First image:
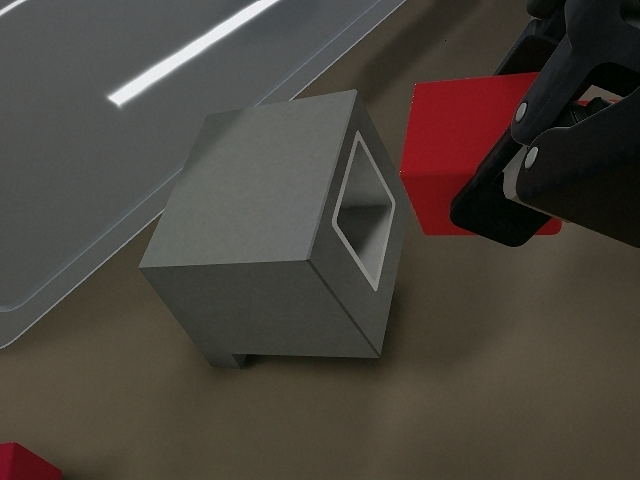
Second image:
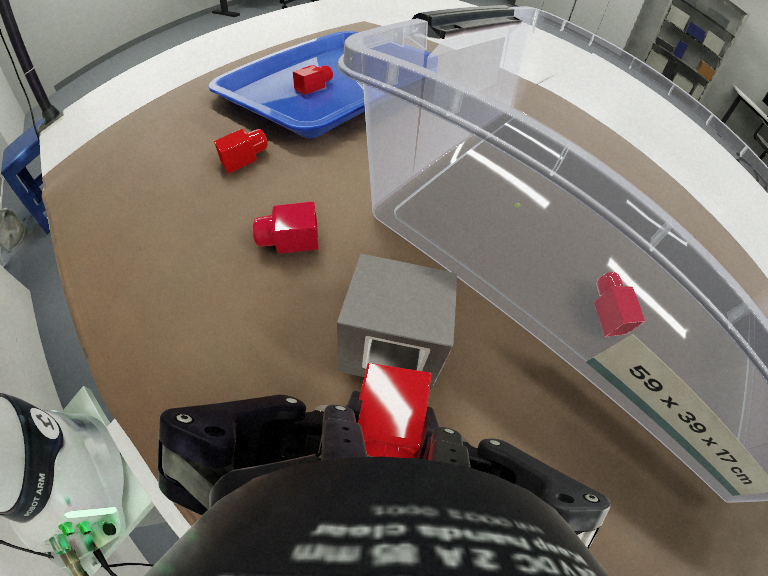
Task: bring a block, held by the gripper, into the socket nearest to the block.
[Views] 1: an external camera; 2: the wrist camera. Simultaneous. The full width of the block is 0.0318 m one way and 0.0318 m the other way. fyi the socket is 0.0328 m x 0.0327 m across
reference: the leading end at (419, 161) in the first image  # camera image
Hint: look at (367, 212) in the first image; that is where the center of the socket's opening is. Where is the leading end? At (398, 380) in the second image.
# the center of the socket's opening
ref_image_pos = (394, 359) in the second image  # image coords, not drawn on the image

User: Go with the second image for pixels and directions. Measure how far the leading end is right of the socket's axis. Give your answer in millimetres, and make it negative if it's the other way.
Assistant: +4.6
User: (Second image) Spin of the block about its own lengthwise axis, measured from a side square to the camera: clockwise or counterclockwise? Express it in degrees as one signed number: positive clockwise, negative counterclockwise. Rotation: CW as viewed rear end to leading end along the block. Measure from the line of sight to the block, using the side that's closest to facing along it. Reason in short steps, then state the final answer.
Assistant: Across its leading end, its midline runs from (368, 375) to (428, 384)
Square to the camera, that would run from (368, 374) to (428, 385)
So it's rolled about 2° counterclockwise
So: -2
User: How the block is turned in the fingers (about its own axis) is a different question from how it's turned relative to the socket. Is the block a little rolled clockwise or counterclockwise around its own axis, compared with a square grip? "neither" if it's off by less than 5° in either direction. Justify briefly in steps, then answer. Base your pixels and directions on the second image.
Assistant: Across its leading end, its midline runs from (368, 375) to (428, 384)
Square in the fingers, that would run from (368, 373) to (427, 385)
So it's rolled about 7° counterclockwise
So: counterclockwise
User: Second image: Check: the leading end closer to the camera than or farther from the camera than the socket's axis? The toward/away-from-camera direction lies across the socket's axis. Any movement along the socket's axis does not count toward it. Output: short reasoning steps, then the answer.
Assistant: The second image: leading end at (398, 380), socket at (394, 359)
The first image: leading end at (419, 161), socket at (367, 212)
Let g be the gap along the axis, d the offset away from the second image's camera, and s the offset to the right in the second image
s ≈ 4.6 mm
In the second image it looks 10.4 mm out along the axis: 0.85 g + 0.52 d - 0.01 s = 10.4
In the first image it looks -13.3 mm across the axis (down is positive): 0.6 d - 0.8 s = -13.3
Solving: g = 22.1 mm, d = -16.0 mm
So: closer
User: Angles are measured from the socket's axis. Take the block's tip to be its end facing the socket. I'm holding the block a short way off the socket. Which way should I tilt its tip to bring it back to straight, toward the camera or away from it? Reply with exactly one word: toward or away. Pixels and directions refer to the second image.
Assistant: away
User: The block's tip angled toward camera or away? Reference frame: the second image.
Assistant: toward
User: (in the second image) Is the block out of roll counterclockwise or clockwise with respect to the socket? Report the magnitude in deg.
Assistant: counterclockwise, 6°
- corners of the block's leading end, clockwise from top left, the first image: (414, 81), (437, 150), (424, 237), (398, 174)
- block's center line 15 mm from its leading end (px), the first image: (472, 158)
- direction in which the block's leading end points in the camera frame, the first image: [-0.92, 0.00, 0.39]
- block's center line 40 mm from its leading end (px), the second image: (384, 453)
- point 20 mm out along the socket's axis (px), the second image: (388, 388)
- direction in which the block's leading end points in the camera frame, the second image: [0.19, -0.77, 0.61]
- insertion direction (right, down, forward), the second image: [0.18, -0.71, 0.68]
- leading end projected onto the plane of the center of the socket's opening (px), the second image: (404, 346)
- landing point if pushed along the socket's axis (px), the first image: (350, 169)
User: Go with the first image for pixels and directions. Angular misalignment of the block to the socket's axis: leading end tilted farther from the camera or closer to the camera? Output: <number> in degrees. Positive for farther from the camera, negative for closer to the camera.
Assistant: -4
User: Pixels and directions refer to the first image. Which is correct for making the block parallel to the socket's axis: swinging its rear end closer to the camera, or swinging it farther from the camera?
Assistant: closer
